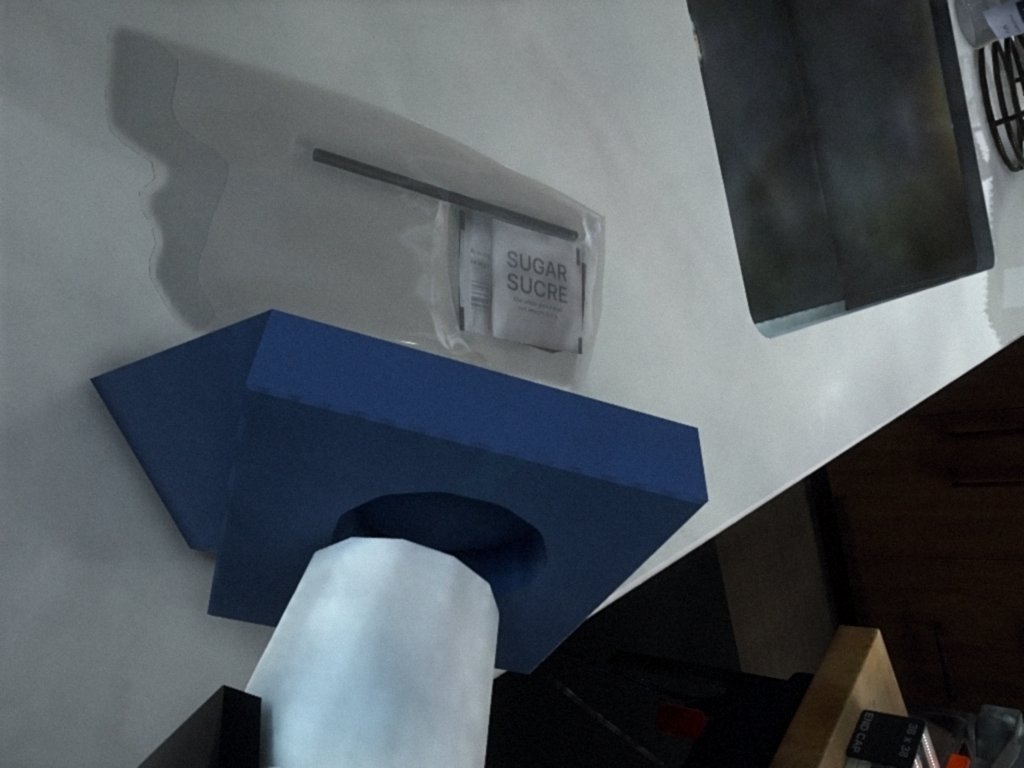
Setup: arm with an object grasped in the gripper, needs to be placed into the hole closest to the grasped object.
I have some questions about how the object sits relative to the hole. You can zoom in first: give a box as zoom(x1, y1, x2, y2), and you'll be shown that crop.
zoom(120, 238, 650, 768)
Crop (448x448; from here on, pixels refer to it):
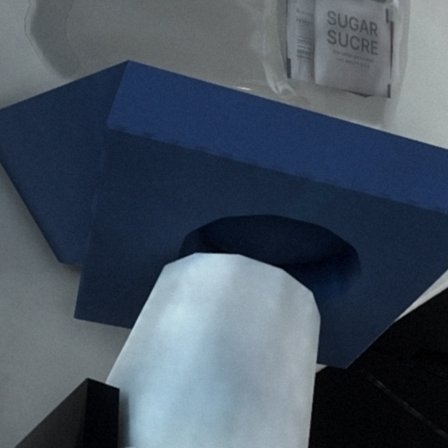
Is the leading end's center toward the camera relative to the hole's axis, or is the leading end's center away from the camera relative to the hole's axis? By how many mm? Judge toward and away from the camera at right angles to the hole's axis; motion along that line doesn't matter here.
11 mm away
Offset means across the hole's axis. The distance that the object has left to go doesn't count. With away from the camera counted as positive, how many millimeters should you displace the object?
-11 mm
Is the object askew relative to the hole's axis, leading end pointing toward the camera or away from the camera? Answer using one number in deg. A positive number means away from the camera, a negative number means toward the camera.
2
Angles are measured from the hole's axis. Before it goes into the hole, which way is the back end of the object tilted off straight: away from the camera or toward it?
The back end is tilted 2° toward the camera.
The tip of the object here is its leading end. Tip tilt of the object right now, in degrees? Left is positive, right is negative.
-7°
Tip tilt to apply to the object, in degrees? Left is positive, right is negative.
+7°
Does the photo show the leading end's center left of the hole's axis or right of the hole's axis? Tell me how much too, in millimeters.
6 mm left
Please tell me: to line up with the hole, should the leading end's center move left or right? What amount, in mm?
6 mm right
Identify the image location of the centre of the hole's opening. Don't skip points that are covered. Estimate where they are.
(270, 265)
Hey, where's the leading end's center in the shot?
(239, 297)
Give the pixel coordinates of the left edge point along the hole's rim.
(177, 255)
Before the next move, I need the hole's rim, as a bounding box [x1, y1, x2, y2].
[178, 214, 361, 307]
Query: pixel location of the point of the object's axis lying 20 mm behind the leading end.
(215, 384)
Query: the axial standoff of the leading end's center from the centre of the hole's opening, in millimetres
3
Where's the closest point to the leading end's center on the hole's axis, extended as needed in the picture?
(269, 278)
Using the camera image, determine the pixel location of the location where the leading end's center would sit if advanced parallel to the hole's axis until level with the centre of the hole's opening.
(241, 285)
